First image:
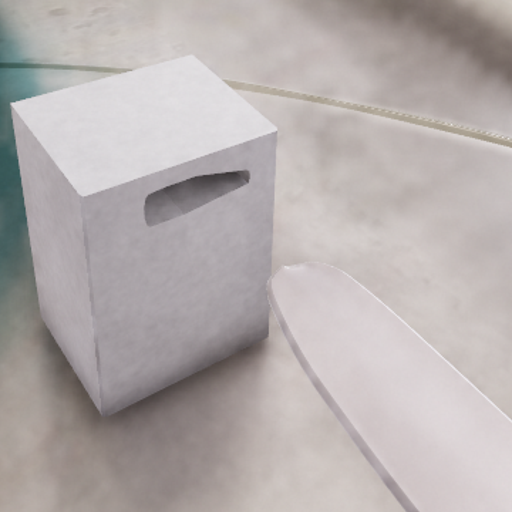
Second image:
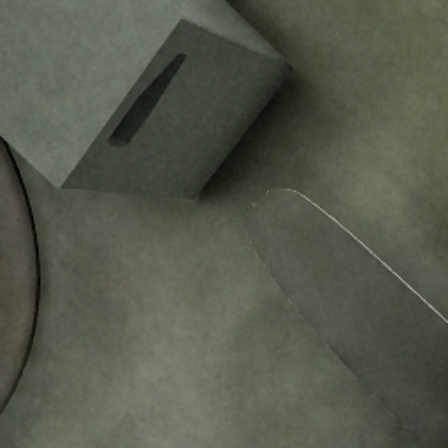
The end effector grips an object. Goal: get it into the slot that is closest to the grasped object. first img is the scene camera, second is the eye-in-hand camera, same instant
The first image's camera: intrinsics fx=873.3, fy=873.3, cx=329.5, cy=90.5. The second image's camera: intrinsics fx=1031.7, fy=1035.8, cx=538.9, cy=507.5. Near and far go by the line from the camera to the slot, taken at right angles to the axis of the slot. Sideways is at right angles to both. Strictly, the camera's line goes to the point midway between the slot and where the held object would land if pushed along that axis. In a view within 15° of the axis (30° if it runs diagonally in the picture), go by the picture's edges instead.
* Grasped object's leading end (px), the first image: (283, 267)
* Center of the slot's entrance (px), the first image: (199, 192)
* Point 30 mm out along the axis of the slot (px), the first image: (302, 303)
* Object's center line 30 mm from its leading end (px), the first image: (422, 405)
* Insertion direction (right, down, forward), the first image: [-0.59, -0.45, 0.67]
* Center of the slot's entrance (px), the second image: (147, 100)
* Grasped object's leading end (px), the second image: (252, 201)
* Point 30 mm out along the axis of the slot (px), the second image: (280, 226)
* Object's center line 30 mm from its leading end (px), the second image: (385, 324)
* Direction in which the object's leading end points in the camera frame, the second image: [-0.74, -0.67, -0.06]
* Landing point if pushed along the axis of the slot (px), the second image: (142, 97)
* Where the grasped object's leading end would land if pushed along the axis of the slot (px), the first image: (200, 180)
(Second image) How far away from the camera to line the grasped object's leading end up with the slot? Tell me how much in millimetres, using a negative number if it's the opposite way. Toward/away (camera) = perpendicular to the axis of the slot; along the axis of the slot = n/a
2.3
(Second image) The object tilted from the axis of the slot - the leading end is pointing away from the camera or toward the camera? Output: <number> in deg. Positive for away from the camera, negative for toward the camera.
1
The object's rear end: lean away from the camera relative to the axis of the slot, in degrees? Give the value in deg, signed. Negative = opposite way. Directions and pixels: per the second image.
-1
